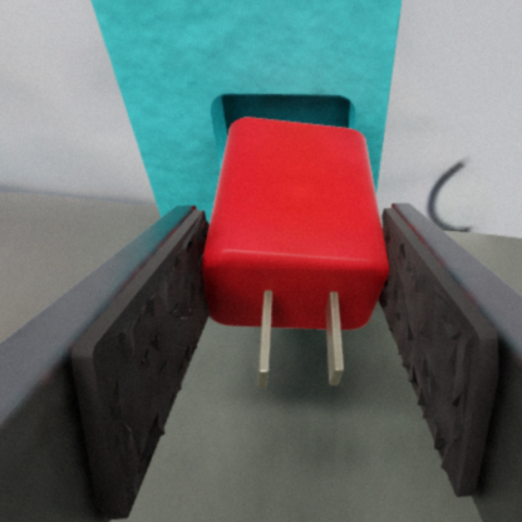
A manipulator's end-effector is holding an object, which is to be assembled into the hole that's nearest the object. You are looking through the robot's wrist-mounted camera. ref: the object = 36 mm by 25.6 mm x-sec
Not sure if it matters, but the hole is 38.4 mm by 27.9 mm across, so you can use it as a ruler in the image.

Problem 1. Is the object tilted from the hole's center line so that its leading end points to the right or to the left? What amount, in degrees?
Left, 1°
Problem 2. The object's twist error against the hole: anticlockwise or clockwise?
The twist error is clockwise.
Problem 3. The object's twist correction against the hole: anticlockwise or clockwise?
The twist correction is anticlockwise.
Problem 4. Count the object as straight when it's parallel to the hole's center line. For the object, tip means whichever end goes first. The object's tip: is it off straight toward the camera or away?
Toward, by 4°.
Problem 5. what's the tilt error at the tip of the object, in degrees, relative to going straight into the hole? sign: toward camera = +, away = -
+4°
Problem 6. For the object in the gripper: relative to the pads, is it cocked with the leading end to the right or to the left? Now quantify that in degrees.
Right, 1°
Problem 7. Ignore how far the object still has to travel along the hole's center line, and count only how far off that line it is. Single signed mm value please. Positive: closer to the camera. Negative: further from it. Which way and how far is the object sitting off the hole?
-2.9
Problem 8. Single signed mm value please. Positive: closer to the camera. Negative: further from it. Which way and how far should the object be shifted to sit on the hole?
2.9
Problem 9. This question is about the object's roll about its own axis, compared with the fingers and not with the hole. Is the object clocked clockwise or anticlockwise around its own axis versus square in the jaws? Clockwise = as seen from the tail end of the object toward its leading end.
Clockwise
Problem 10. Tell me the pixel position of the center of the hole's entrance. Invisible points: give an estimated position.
x=285, y=142
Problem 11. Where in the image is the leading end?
x=296, y=159
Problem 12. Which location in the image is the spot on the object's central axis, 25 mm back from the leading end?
x=295, y=224
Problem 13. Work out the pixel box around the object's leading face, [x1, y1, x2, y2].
[229, 112, 368, 198]
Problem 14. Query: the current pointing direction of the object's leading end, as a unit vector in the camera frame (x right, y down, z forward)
[-0.05, -0.73, 0.68]
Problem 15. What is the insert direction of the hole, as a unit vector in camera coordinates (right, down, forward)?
[-0.05, -0.69, 0.73]
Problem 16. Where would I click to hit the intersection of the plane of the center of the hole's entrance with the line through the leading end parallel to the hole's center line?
x=296, y=152
